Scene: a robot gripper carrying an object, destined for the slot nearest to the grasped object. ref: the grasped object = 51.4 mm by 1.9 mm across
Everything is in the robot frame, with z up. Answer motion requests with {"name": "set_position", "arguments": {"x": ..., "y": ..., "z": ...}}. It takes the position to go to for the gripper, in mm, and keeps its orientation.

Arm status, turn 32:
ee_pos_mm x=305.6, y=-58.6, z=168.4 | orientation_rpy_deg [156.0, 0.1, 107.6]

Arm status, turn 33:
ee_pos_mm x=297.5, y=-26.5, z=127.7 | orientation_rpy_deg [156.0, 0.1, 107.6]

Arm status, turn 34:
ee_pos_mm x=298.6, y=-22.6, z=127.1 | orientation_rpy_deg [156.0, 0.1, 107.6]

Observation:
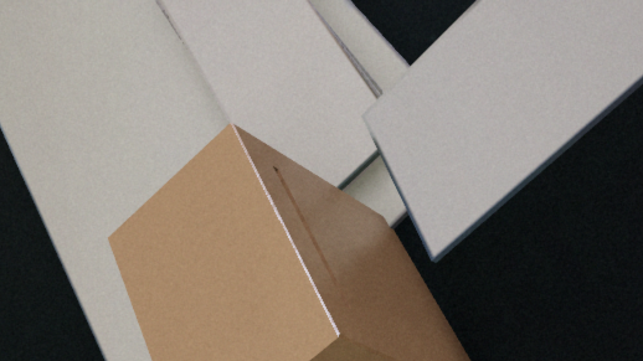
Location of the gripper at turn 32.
x=305.6, y=-58.6, z=168.4

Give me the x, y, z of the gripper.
x=298.6, y=-22.6, z=127.1
